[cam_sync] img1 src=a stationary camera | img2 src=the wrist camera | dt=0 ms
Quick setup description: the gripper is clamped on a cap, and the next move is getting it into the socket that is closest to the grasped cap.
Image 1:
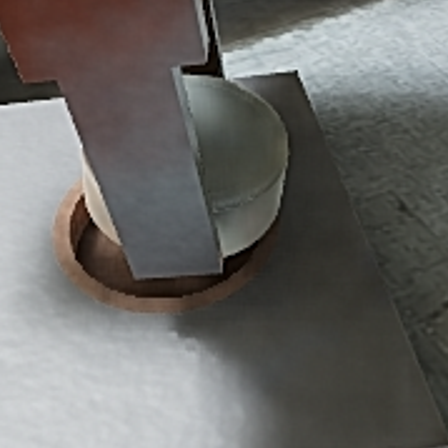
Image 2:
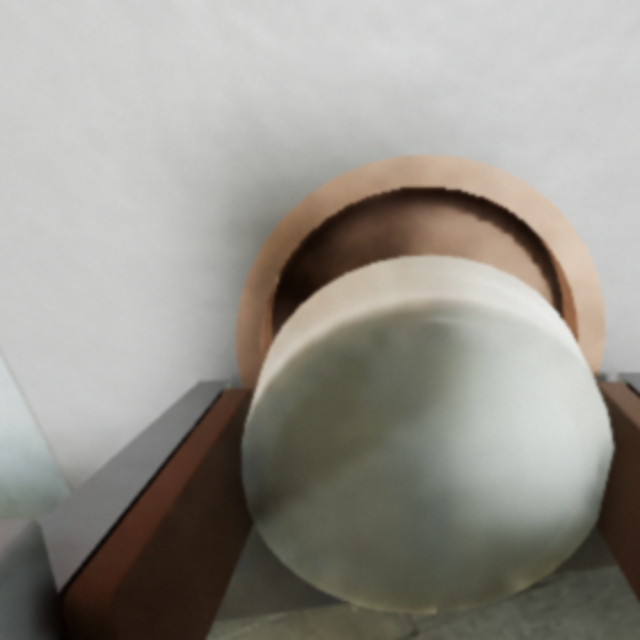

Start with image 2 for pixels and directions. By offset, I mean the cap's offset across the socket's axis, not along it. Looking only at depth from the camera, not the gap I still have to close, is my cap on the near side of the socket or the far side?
It's on the far side.

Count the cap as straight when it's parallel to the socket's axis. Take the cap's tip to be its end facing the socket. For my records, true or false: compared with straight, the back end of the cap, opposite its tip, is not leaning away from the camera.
False

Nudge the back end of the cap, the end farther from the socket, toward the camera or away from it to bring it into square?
Toward the camera
